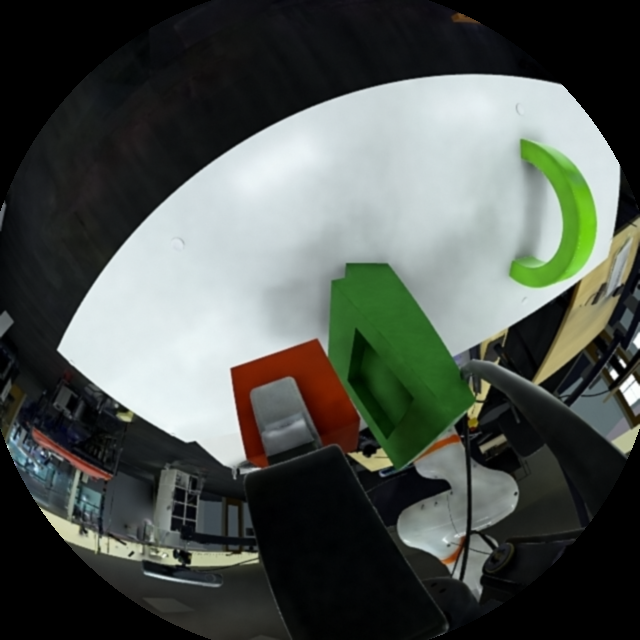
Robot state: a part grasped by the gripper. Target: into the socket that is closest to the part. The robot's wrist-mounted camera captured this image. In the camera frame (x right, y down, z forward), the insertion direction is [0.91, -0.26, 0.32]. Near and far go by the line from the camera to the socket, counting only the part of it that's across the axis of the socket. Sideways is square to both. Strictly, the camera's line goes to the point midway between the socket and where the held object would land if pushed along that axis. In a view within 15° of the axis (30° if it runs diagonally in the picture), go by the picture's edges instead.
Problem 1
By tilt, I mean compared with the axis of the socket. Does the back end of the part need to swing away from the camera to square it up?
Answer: No
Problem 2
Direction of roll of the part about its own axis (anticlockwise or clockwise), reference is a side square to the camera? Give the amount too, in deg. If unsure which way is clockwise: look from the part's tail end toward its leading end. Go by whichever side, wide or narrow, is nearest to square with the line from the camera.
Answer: Anticlockwise, 27 degrees
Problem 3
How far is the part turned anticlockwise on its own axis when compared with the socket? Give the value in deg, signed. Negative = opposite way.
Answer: 0
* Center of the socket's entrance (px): (373, 387)
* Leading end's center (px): (338, 397)
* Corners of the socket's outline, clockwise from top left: (355, 326), (414, 398), (386, 440), (347, 380)
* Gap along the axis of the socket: 22.1 mm
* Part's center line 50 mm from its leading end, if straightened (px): (252, 428)
